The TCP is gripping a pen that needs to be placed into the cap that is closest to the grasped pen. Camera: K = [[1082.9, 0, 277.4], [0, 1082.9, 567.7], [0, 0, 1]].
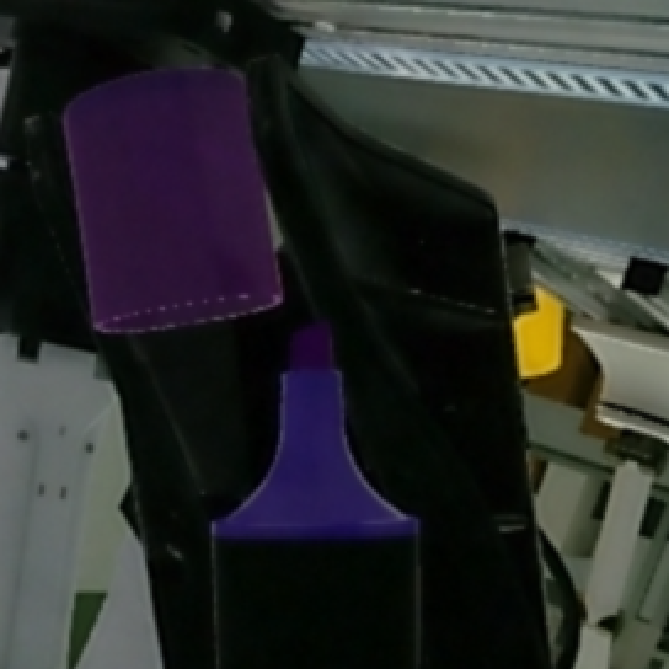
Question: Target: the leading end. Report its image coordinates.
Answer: [311, 320]
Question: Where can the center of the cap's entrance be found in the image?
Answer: [188, 314]
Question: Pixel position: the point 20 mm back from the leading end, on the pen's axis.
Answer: [314, 474]
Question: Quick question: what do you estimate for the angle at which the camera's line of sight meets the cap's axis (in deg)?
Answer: 80
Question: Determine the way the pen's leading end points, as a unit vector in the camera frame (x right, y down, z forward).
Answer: [-0.02, -0.99, -0.12]
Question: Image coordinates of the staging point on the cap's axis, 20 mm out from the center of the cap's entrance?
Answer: [210, 455]
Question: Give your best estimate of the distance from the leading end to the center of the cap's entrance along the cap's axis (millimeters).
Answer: 5.2
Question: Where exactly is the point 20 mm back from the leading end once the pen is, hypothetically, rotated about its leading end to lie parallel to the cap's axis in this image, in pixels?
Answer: [333, 473]
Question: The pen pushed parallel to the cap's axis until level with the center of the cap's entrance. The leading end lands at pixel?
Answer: [305, 280]
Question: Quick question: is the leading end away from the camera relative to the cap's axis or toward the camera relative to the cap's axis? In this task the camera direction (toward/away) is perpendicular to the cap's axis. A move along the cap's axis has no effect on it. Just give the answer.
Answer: Toward
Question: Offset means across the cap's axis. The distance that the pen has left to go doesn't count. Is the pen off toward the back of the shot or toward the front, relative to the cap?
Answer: Toward the front
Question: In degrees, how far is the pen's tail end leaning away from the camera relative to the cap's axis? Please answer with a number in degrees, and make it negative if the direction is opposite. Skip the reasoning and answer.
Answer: 3
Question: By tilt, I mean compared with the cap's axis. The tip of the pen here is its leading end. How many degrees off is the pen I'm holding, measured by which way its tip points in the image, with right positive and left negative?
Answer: 7°
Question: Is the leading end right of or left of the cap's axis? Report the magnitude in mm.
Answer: 16.3 mm right
